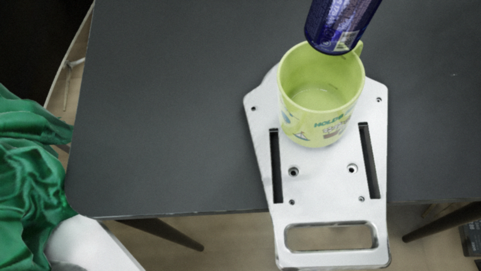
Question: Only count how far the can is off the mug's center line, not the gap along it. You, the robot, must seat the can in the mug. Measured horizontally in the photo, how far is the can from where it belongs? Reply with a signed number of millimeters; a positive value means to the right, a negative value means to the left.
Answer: +3 mm
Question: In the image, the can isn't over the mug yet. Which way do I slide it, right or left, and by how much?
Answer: Left, 3 mm
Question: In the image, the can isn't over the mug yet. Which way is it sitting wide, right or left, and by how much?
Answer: Right, 3 mm
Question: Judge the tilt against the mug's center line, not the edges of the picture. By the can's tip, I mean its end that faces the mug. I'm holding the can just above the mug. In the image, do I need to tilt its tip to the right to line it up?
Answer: Yes
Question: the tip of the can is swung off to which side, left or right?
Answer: left
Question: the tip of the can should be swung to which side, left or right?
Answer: right
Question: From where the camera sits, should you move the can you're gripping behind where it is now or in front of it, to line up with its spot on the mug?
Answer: In front
